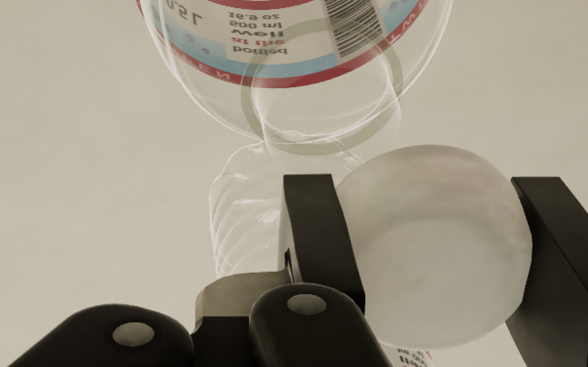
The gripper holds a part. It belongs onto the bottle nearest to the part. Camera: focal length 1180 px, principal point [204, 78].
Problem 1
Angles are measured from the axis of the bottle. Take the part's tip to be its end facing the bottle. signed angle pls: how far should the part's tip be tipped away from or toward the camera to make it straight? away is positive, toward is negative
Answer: -5°

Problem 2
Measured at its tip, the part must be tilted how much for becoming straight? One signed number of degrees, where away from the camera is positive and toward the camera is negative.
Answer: -5°

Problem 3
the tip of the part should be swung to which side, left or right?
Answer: left

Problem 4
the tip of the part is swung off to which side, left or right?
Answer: right

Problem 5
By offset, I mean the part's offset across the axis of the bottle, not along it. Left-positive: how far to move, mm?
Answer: 7.7 mm

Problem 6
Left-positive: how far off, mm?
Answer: -7.7 mm
